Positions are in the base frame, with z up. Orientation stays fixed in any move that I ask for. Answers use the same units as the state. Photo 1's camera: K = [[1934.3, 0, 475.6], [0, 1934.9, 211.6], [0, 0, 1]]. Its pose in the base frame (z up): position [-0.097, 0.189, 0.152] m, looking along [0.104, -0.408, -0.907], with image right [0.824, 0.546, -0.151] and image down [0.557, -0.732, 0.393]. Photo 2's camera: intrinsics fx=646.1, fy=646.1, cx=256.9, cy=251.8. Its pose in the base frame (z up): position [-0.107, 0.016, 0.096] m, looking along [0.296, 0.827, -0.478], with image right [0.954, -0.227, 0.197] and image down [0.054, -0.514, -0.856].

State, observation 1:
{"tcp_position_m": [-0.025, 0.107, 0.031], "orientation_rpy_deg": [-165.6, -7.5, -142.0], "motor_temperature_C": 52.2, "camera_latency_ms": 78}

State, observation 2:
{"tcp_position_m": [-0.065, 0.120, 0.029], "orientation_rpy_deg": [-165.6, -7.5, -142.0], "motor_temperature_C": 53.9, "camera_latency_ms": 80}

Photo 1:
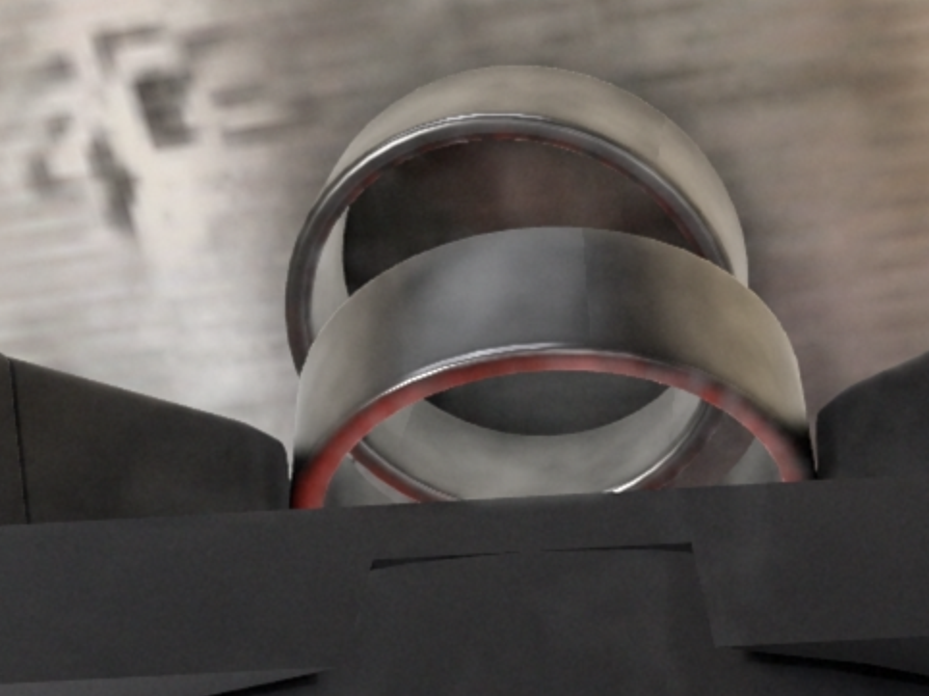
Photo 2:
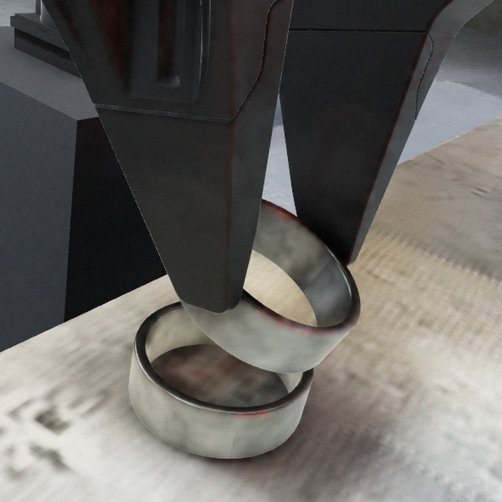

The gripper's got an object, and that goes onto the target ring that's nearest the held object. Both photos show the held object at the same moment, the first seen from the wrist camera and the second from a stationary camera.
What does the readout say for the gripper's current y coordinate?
0.120 m

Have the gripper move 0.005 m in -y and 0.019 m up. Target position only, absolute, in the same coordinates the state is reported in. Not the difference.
[-0.065, 0.115, 0.048]

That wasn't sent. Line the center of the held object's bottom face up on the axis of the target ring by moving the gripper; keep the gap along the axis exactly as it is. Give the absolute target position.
[-0.069, 0.118, 0.029]
